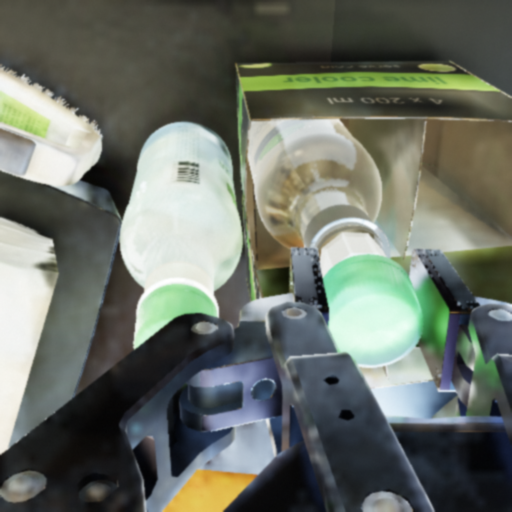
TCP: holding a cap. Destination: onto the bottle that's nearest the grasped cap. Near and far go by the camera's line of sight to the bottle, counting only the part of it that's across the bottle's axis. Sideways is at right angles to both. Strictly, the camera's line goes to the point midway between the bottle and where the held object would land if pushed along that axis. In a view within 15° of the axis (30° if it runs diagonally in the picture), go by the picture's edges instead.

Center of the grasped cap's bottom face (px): (364, 294)
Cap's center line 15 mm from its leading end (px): (372, 326)
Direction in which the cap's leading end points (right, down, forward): [0.02, -0.49, 0.87]
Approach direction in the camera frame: [-0.08, -0.46, 0.88]
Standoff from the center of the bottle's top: 10 mm
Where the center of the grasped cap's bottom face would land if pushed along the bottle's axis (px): (356, 276)

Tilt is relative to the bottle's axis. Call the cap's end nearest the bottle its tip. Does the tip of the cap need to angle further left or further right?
Further left

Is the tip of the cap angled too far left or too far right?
Too far right

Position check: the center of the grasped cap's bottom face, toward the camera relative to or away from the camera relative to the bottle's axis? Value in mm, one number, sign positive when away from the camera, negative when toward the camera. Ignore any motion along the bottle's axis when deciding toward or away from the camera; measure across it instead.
-2
